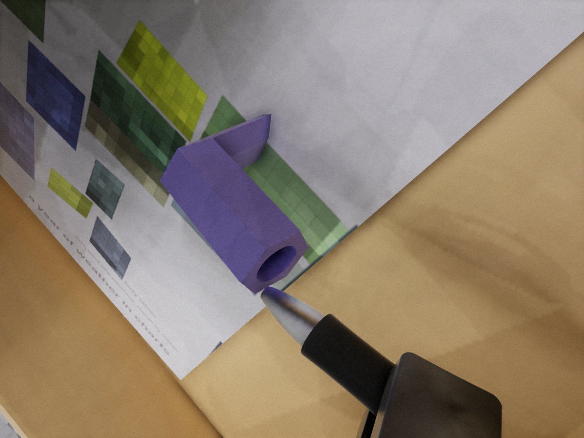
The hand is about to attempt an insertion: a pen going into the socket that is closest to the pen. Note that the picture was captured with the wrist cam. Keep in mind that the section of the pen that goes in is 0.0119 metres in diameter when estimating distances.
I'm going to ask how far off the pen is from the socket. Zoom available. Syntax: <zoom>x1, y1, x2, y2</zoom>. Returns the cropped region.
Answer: <zoom>120, 148, 410, 438</zoom>
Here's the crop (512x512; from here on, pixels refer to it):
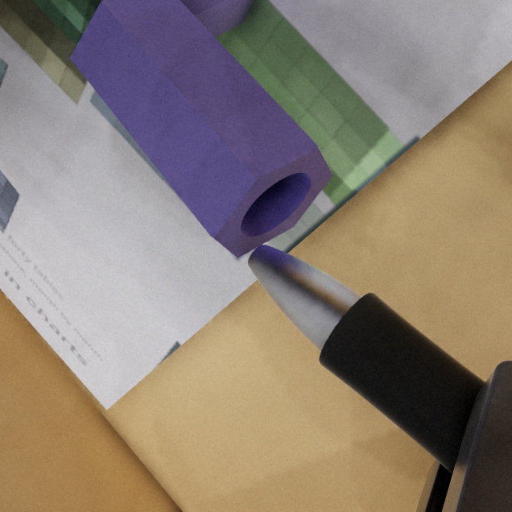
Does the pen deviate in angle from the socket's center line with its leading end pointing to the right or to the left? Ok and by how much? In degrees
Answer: Left, 11°
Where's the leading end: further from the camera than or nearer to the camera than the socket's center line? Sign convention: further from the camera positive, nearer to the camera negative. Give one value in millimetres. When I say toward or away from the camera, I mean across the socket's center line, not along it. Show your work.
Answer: Leading end at (255, 253), socket at (276, 205)
Gap along the axis ≈ 3.3 mm
Pushed straight in, it lands at (241, 237)
Its miss has a component of 1.7 px further from the camera
Scale that way ≈ 2.68 px/mm
Offset = 1.7 / 2.68 = 0.6 mm
Answer: 0.6
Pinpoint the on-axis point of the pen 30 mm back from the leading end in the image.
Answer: (424, 390)
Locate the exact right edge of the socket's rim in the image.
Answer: (310, 176)
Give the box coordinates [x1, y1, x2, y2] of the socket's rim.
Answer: [240, 172, 311, 236]
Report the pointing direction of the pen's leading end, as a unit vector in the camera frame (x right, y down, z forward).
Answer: [-0.75, -0.52, 0.40]
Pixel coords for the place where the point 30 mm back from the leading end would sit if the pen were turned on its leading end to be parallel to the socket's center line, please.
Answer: (394, 424)
